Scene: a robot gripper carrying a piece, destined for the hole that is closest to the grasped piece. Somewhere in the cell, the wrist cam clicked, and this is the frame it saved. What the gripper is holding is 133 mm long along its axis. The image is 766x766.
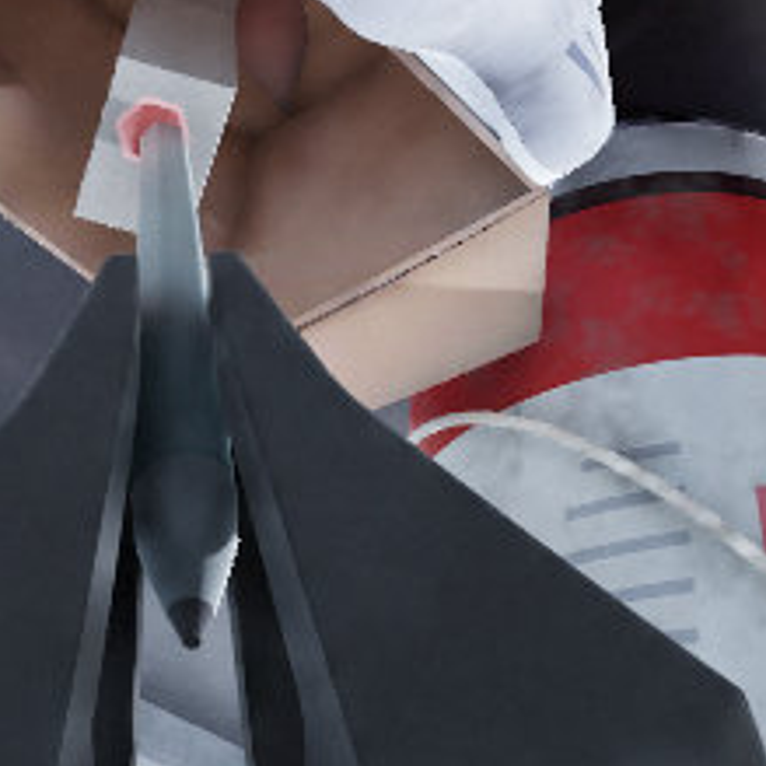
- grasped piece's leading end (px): (163, 144)
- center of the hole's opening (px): (153, 132)
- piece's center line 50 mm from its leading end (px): (169, 234)
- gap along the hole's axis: 1.3 mm
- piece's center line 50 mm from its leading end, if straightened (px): (143, 283)
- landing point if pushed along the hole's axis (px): (164, 141)
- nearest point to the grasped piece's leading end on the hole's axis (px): (152, 135)
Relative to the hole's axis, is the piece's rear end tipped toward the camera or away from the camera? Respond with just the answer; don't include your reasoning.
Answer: toward
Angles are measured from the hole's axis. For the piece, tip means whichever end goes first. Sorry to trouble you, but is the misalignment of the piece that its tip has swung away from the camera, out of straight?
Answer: Yes
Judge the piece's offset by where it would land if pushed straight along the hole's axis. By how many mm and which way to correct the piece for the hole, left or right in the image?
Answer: 2.2 mm left
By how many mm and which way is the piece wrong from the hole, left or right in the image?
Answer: 2.2 mm right
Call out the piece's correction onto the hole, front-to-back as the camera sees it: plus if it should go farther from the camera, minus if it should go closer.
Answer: -1.3 mm
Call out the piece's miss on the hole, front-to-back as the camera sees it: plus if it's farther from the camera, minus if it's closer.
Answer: +1.3 mm
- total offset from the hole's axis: 2.6 mm
